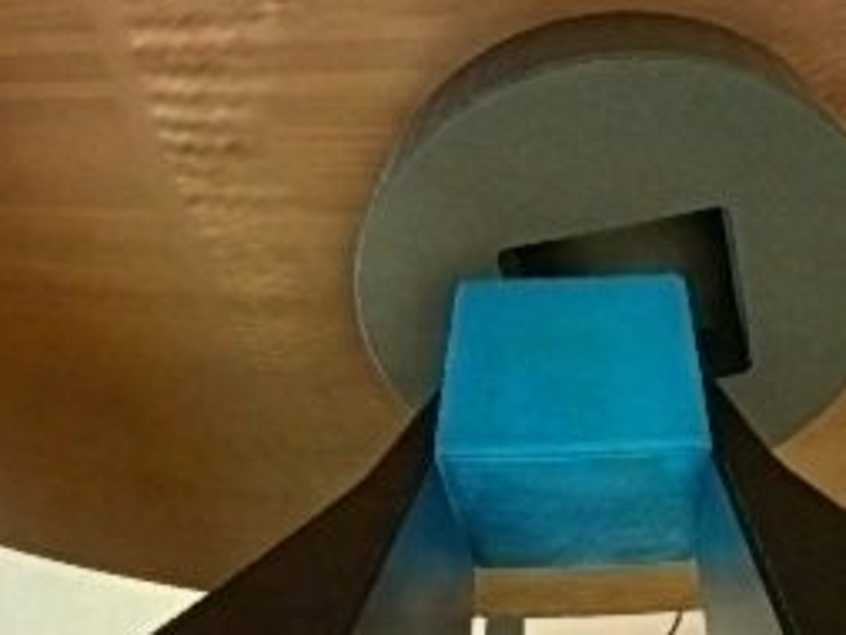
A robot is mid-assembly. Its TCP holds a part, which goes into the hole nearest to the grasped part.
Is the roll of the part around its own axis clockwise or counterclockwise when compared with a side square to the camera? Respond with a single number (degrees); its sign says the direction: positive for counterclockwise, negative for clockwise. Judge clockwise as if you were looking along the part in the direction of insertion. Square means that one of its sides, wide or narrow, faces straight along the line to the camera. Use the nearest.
2.1
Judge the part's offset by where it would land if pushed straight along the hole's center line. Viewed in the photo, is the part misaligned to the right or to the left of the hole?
Left
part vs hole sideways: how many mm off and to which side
8.6 mm, left
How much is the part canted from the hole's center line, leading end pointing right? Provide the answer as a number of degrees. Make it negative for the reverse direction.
0.9
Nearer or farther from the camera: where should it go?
farther
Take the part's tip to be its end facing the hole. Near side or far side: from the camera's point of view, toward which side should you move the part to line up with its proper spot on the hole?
Far side
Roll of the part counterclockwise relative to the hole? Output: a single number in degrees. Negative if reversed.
-10.3
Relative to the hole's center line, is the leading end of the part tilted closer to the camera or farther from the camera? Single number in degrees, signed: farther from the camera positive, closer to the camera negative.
-7.0
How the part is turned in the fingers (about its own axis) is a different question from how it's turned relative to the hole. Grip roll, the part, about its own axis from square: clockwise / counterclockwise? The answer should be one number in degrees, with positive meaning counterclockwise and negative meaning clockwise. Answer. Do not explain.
-1.4
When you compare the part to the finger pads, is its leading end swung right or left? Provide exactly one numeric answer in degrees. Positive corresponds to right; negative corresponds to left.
0.1
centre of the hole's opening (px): [632, 317]
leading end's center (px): [575, 346]
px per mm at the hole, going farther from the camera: 5.1
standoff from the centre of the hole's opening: 0.90 cm
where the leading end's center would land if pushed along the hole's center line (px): [574, 308]
